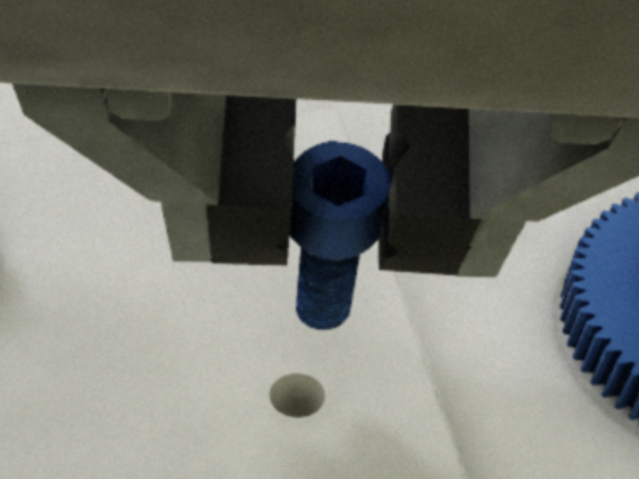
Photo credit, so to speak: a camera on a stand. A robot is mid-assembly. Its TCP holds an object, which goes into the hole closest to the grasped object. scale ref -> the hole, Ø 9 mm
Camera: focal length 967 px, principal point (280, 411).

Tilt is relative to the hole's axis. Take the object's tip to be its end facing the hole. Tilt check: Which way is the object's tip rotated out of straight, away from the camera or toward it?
The tip is rotated 9° away from the camera.

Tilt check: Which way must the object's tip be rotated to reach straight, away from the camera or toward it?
The tip must be rotated 9° toward the camera.

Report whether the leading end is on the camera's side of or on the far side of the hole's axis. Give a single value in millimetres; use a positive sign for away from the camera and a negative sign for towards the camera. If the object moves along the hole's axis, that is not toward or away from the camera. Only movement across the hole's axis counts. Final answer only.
0.3
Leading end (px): (323, 307)
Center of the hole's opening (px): (297, 394)
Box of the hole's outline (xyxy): [270, 373, 324, 416]
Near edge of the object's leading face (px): (321, 331)
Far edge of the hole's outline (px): (298, 373)
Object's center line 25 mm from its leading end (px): (337, 196)
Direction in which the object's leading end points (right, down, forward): [-0.03, 0.46, 0.89]
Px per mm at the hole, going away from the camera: 4.8
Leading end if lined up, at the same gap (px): (300, 307)
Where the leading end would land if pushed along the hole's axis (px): (317, 394)
